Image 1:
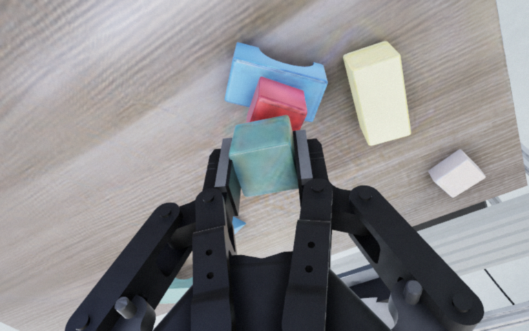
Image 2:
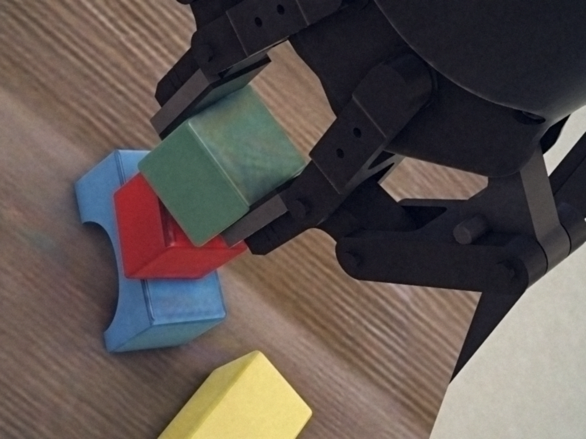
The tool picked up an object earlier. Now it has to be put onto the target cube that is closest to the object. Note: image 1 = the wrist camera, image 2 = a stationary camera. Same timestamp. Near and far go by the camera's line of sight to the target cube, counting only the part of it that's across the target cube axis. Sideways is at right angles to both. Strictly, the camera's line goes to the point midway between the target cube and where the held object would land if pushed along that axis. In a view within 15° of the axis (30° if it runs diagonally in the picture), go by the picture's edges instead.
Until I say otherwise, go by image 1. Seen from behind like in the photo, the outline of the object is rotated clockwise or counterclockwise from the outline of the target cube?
counterclockwise
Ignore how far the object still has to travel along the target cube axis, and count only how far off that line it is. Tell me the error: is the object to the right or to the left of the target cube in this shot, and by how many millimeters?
To the left, 5 millimeters
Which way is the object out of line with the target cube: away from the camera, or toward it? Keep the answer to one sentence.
It is out of line away from the camera.
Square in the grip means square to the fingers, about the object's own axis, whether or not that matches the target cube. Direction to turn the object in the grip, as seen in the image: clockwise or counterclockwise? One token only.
clockwise
